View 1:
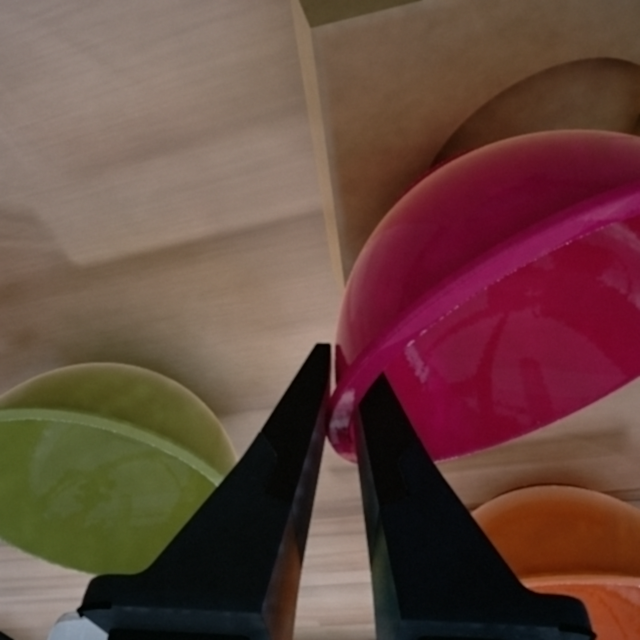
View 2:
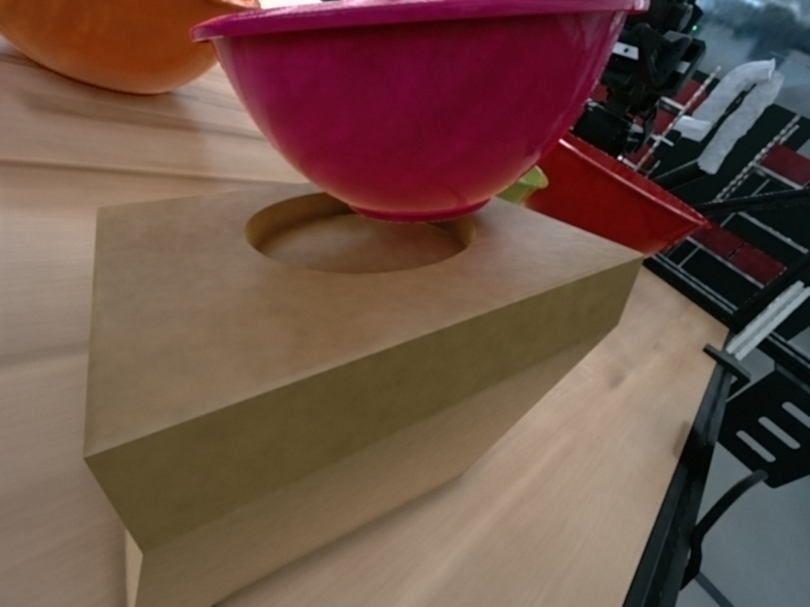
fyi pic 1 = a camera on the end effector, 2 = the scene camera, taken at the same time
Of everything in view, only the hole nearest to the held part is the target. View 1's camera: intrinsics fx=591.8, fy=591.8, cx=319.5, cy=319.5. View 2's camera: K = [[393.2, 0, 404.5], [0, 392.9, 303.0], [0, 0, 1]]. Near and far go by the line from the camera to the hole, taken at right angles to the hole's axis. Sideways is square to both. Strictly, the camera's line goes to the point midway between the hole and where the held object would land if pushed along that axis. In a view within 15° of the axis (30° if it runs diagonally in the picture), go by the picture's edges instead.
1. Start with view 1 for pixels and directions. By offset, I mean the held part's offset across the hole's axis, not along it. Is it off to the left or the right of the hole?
left
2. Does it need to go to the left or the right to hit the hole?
right
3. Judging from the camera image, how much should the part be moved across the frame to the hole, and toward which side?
24 mm toward the right
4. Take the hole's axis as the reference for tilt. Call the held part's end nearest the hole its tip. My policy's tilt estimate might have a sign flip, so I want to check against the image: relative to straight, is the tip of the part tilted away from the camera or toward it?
The tip is tilted toward the camera.
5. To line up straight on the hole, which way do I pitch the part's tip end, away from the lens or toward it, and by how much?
Away from the lens, 3°
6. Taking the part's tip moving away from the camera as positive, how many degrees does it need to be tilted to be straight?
3°
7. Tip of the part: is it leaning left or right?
Left.
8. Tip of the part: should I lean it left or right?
Right.
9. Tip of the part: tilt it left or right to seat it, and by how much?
Right by 4°
